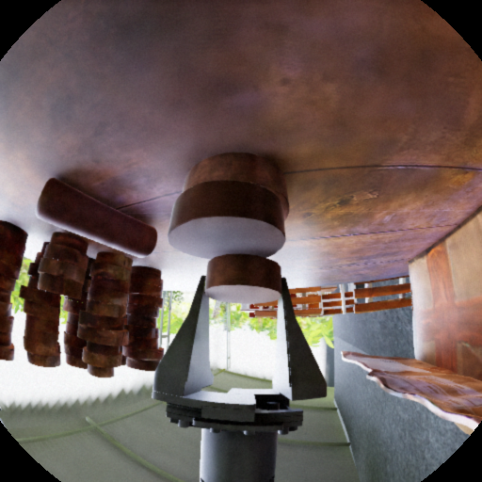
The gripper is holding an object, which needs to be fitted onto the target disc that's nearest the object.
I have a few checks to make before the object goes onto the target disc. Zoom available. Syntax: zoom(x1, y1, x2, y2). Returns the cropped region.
zoom(80, 90, 330, 340)
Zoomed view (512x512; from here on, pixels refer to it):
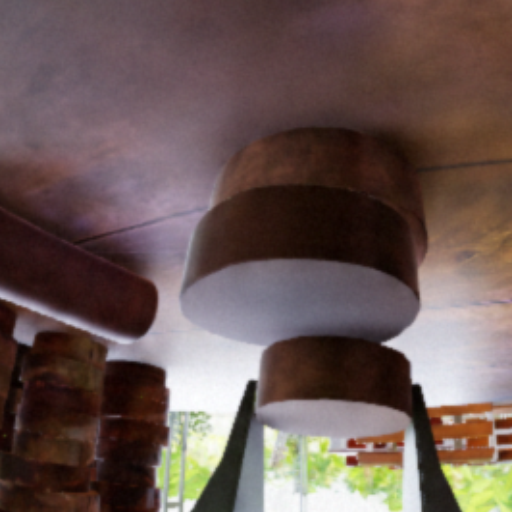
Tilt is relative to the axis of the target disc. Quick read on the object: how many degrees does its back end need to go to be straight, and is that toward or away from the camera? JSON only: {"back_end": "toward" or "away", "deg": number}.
{"back_end": "away", "deg": 6}
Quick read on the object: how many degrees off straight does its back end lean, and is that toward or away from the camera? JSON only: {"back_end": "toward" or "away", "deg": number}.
{"back_end": "toward", "deg": 6}
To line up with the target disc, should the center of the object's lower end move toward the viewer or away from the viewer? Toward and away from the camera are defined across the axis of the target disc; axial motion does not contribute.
toward
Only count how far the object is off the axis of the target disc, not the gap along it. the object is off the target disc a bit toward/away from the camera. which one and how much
away, 34 mm
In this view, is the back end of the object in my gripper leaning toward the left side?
Yes
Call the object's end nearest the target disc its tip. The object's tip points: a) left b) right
b
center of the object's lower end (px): [334, 368]
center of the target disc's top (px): [304, 318]
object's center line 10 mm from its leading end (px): [333, 397]
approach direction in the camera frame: [0.01, -0.93, 0.36]
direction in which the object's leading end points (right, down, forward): [0.04, -0.89, 0.46]
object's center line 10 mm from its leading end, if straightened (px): [334, 398]
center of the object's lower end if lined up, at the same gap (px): [303, 337]
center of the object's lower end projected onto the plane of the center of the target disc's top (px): [334, 353]
